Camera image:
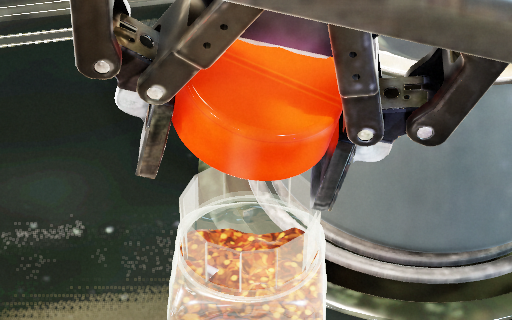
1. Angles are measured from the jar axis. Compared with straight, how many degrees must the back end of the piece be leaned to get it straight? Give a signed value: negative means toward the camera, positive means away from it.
+9°
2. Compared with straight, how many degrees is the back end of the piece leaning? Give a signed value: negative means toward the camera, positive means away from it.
-9°
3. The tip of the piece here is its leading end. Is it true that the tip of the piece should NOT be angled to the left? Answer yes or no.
yes
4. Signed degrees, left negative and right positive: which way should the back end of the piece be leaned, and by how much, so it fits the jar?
-12°
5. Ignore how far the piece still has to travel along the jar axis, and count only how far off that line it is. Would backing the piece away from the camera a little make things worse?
Yes
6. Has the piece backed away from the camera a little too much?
Yes
